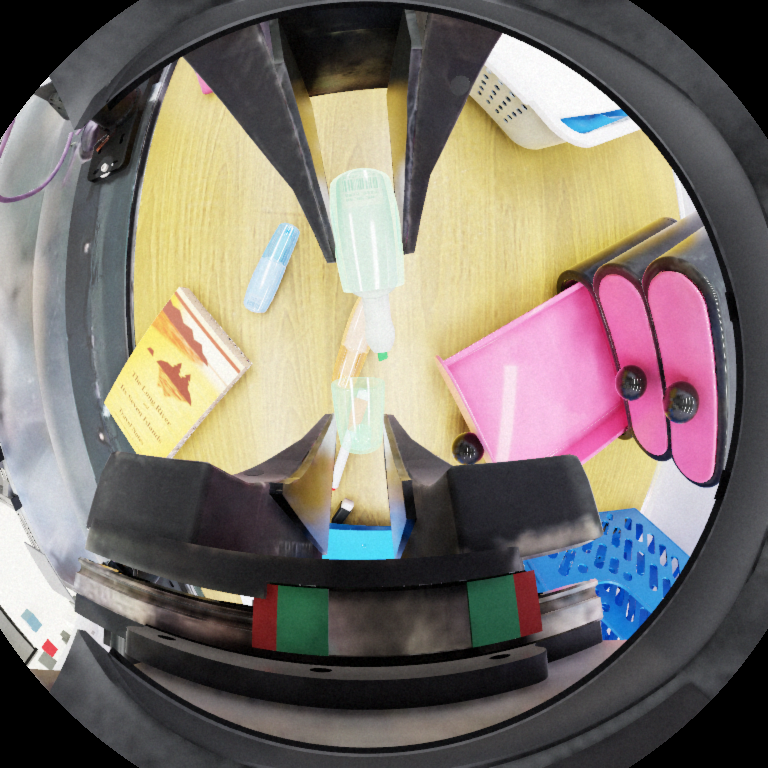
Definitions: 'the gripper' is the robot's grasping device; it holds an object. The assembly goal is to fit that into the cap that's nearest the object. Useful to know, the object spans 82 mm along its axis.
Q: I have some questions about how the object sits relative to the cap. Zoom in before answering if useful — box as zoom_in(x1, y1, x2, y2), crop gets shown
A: zoom_in(290, 250, 440, 400)
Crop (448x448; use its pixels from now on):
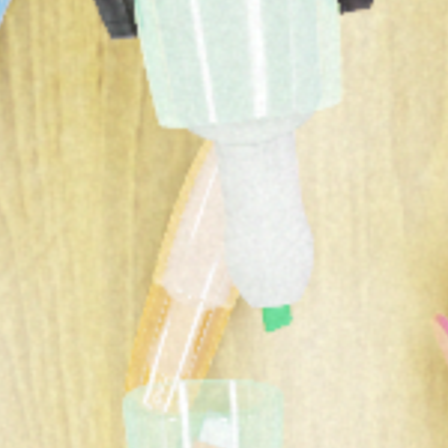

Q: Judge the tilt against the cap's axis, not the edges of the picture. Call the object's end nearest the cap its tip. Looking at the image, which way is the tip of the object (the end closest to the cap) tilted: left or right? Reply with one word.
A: right

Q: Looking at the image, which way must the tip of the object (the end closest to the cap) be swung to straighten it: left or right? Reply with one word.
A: left

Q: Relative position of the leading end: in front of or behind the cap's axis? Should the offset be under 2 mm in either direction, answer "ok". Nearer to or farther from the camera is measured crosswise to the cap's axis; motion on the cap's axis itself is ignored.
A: ok

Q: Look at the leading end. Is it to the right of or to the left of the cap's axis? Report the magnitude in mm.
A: Right, 11.7 mm
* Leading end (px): (278, 331)
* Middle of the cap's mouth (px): (203, 397)
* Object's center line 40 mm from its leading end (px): (244, 64)
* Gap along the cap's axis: 10.7 mm
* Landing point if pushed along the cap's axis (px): (279, 397)
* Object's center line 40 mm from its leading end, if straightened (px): (276, 60)
